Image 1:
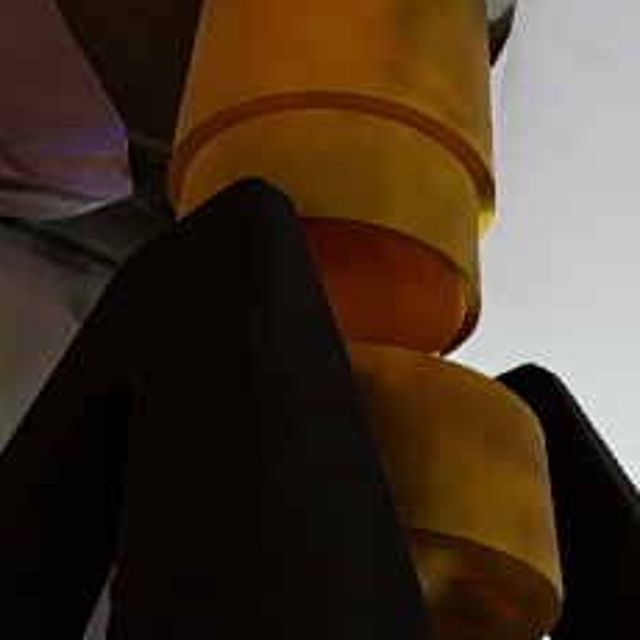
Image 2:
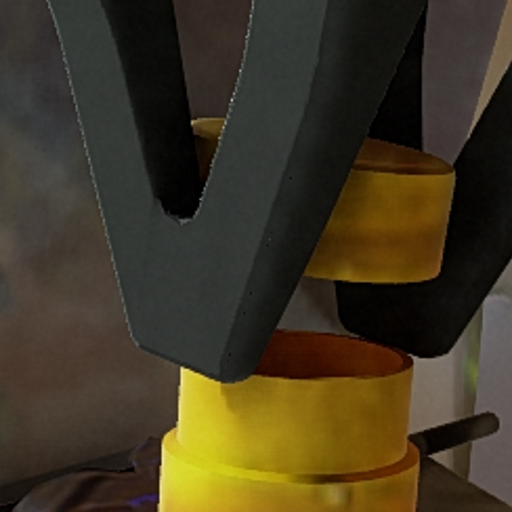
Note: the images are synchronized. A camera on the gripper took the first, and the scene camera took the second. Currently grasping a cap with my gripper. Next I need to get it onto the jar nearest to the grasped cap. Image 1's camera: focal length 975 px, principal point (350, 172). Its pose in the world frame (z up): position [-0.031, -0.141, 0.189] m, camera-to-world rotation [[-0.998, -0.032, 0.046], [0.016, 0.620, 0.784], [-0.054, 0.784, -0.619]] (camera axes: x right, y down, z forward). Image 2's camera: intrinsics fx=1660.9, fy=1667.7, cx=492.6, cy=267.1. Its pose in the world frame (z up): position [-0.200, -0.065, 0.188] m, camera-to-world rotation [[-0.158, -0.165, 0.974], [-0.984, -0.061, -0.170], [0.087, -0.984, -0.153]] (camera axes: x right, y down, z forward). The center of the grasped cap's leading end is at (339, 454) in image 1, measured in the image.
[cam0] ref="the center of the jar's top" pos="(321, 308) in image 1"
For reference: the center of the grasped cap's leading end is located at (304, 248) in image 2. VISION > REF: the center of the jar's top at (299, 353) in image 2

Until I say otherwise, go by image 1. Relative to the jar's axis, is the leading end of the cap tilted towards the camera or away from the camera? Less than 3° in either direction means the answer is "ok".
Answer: Away

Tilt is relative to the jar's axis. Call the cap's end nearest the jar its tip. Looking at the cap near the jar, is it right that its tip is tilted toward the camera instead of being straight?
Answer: No

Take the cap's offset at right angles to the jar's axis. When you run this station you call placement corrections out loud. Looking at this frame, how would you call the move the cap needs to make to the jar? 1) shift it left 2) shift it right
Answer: 1

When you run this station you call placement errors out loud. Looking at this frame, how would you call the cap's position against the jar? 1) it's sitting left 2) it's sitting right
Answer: 2

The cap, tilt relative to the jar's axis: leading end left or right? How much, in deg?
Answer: 2° left
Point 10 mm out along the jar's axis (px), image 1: (311, 431)
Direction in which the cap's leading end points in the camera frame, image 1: [0.02, -0.73, 0.68]
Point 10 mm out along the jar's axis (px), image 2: (305, 260)
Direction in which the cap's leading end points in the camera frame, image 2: [-0.17, 0.97, 0.17]
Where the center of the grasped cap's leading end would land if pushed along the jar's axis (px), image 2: (297, 357)
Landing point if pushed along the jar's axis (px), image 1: (348, 311)

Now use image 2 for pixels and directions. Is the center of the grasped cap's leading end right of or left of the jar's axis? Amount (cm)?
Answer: 0.0 cm
